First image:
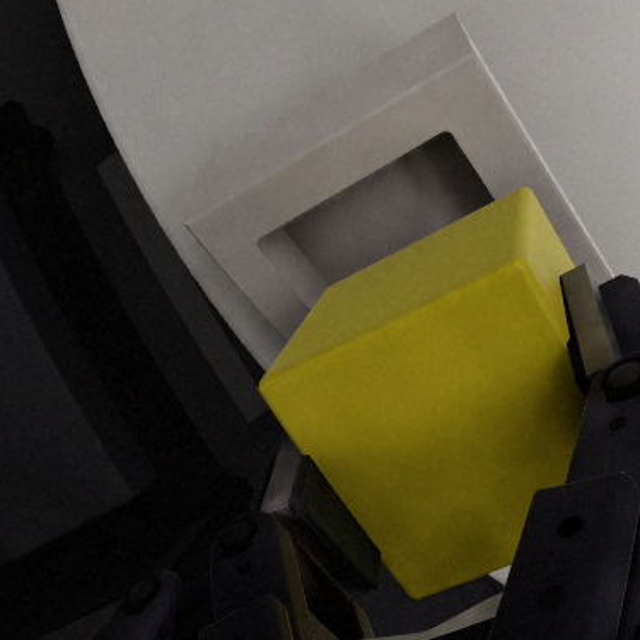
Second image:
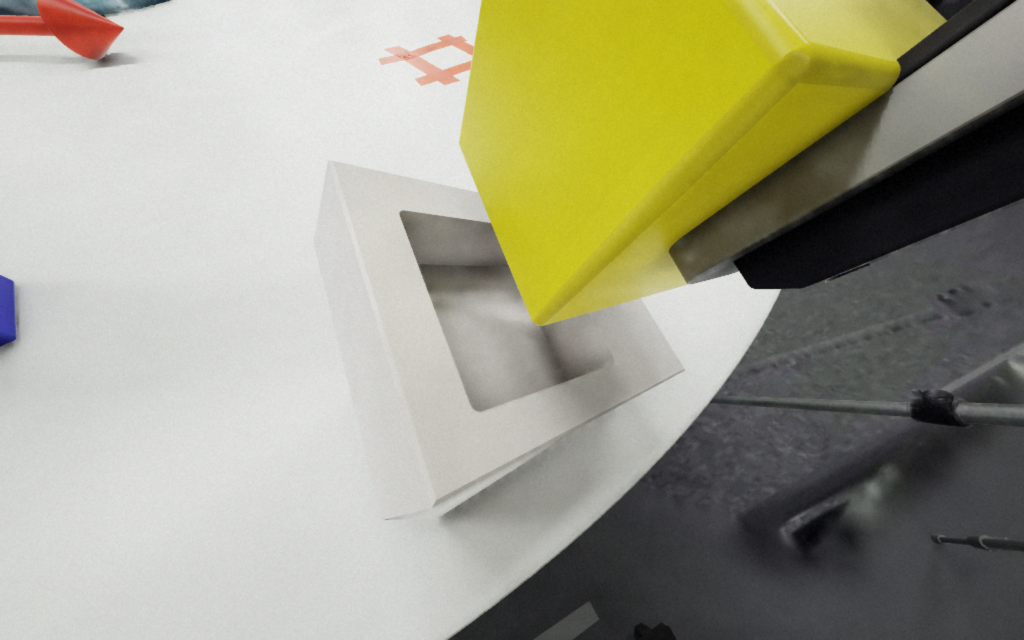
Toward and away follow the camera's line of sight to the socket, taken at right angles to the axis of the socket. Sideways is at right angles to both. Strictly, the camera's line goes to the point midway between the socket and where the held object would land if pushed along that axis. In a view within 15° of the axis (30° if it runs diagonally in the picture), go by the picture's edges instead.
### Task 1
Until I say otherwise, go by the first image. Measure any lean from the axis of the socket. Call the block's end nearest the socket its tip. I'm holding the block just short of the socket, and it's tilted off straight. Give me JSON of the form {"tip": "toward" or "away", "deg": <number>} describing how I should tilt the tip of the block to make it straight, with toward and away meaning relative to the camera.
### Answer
{"tip": "toward", "deg": 17.9}
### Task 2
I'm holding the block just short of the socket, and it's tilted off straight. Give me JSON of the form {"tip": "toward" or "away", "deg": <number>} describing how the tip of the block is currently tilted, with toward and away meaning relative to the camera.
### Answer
{"tip": "away", "deg": 17.9}
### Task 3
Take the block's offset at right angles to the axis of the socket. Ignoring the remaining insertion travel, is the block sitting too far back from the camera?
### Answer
Yes.
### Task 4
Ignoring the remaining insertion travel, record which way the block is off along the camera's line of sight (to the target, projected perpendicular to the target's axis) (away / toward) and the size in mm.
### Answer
Away, 6.9 mm
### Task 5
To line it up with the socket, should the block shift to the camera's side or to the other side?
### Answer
the camera's side
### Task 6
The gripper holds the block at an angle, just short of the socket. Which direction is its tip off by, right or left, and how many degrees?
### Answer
Right, 10.3 degrees
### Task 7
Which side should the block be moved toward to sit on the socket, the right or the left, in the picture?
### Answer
left
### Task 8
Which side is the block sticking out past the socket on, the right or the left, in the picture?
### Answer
right
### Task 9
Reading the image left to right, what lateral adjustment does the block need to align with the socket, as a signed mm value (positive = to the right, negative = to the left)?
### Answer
-12.0 mm
